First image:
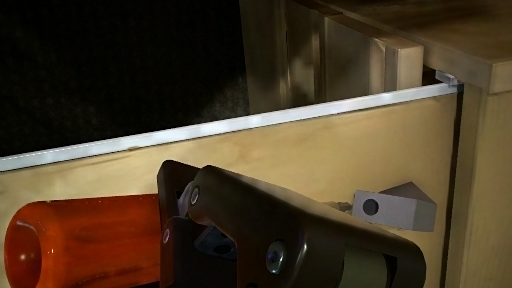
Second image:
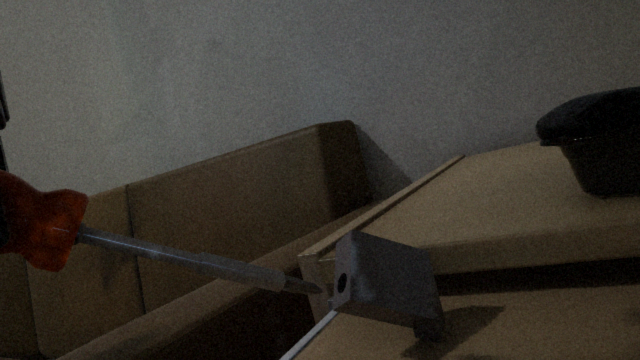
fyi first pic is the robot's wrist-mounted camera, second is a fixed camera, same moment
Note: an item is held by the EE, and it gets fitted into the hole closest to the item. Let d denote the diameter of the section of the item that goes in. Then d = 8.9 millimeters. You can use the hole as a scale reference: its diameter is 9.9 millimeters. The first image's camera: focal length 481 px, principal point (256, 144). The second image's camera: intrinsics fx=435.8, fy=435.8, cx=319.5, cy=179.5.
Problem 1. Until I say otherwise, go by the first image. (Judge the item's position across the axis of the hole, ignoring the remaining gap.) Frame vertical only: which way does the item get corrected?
Toward the top
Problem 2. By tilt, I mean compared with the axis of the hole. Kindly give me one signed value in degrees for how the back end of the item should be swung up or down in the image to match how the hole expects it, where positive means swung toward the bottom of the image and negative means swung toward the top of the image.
-8.4°
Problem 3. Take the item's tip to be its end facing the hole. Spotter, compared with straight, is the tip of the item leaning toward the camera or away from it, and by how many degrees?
Toward the camera, 3.6°
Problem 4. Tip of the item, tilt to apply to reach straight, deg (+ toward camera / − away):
-3.6°
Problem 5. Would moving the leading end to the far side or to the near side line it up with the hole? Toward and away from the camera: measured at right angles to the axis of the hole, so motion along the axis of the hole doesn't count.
Near side
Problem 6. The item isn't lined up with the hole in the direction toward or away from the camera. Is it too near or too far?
Too far
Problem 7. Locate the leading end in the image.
(351, 206)
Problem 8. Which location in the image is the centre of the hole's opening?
(370, 207)
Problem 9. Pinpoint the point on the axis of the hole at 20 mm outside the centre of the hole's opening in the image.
(357, 204)
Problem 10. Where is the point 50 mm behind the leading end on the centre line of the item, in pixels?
(304, 213)
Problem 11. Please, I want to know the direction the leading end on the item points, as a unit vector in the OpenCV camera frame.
[0.62, 0.03, 0.78]
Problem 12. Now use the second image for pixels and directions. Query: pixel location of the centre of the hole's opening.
(342, 283)
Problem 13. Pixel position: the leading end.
(321, 291)
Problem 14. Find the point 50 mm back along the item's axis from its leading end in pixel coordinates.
(221, 267)
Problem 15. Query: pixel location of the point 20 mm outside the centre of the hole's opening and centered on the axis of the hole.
(304, 273)
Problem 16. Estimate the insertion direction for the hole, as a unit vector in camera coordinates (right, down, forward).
[0.90, 0.29, 0.31]
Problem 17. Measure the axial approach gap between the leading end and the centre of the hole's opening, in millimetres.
11.4 mm
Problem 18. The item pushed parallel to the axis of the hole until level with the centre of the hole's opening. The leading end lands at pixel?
(343, 296)
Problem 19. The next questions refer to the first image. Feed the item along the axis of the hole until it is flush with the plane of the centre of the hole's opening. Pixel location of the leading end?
(358, 207)
